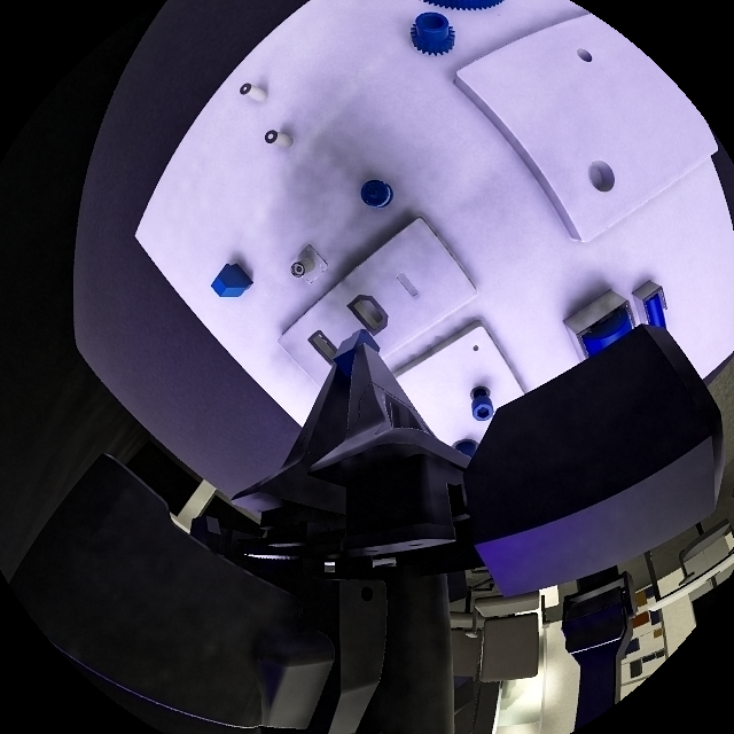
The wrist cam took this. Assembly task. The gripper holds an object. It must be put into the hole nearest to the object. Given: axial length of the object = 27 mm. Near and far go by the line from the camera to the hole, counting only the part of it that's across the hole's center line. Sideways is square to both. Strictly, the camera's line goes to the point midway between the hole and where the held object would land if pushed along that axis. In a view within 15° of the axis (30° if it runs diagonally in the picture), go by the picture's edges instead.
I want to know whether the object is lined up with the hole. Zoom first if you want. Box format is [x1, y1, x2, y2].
[300, 270, 420, 390]
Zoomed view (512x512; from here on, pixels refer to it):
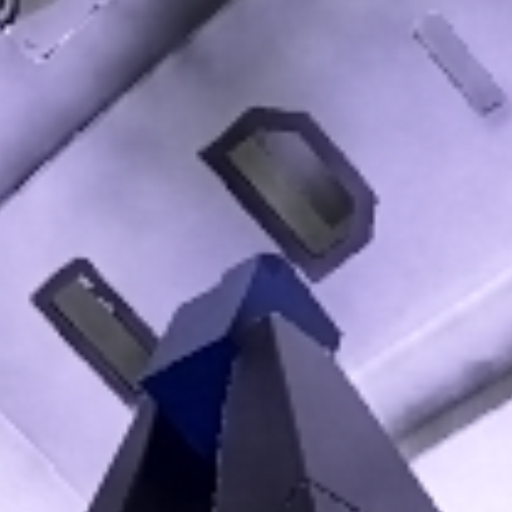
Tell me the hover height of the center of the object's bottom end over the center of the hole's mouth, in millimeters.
15 mm
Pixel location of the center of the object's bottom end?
[287, 309]
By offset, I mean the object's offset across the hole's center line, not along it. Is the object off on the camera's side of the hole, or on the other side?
the other side
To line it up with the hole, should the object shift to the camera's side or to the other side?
the camera's side
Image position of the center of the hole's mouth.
[296, 187]
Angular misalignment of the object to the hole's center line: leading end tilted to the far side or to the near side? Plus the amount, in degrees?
Near side, 2.9 degrees
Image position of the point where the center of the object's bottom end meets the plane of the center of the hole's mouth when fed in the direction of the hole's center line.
[311, 263]
